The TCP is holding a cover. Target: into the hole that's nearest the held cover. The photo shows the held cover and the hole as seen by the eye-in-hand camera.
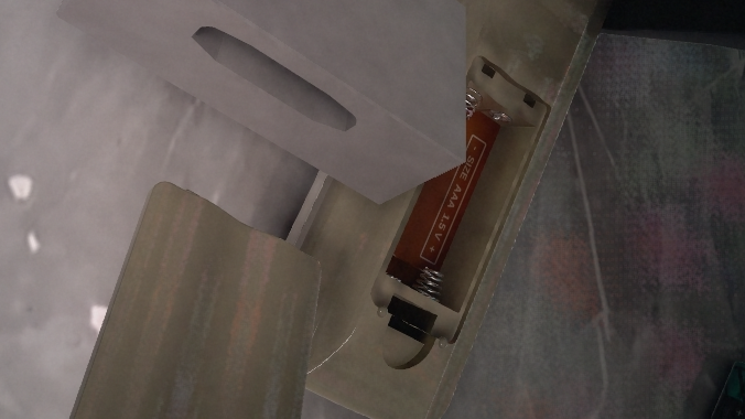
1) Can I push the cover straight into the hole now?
Yes. It's lined up and straight, so slide it straight in.
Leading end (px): (243, 215)
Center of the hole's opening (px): (278, 81)
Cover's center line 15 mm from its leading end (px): (216, 333)
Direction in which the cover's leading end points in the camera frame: [0.18, -0.75, 0.64]
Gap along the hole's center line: 22.2 mm
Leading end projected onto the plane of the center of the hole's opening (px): (275, 82)
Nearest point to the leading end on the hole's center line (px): (246, 214)
